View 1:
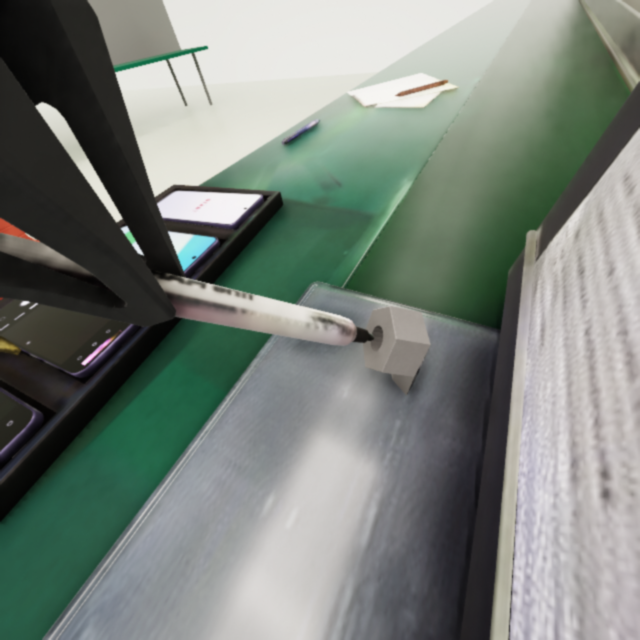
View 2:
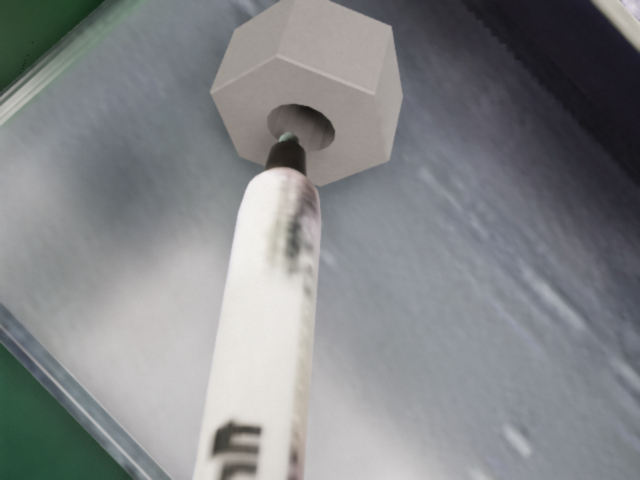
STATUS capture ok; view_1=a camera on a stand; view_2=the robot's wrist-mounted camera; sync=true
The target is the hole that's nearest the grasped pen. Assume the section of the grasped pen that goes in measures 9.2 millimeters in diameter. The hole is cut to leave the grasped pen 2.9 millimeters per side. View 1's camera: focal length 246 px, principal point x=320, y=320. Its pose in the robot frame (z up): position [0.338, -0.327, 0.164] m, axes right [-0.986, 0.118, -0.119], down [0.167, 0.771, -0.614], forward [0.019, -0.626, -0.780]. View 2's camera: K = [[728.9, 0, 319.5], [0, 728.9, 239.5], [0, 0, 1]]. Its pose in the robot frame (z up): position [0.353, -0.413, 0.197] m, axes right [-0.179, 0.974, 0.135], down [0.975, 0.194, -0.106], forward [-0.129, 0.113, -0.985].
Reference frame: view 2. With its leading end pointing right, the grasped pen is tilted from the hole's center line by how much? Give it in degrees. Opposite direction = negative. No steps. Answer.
-7

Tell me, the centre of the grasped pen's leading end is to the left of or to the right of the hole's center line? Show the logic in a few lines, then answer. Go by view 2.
Leading end at x=289, y=135, hole at x=300, y=128
Gap along the axis ≈ 0.6 mm
Pushed straight in, it lands at x=290, y=133
Its miss has a component of 8.5 px left
Scale that way ≈ 4.6 px/mm
Offset = 8.5 / 4.6 = 1.8 mm
Answer: Left

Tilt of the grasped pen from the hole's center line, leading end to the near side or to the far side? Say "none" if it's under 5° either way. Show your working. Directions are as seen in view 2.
If it were straight, the grasped pen would be seen about 52° from end-on
It's seen about 40° from end-on
Its rear end leans 52 - 40 = 12° to the near side, so its leading end points to the far side
Answer: Far side

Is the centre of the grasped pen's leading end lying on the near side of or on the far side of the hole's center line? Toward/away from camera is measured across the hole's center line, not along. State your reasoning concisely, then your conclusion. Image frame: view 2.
View 2: leading end at x=289, y=135, hole at x=300, y=128
View 1: leading end at x=373, y=338, hole at x=376, y=338
Let g be the gap along the axis, d the offset away from view 2's camera, and s the offset to the right in view 2
s ≈ -1.8 mm
In view 2 it looks 2.1 mm out along the axis: 0.78 g + 0.63 d = 2.1
In view 1 it looks 0.1 mm across the axis (down is positive): 0.63 d + 0.78 s = 0.1
Solving: g = 0.8 mm, d = 2.4 mm
Answer: Far side
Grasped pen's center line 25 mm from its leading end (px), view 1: x=337, y=330
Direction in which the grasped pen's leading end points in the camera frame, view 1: [0.88, 0.20, 0.44]
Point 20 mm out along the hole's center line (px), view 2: x=278, y=202
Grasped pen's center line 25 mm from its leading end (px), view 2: x=279, y=217
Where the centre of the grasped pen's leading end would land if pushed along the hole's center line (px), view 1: x=374, y=338
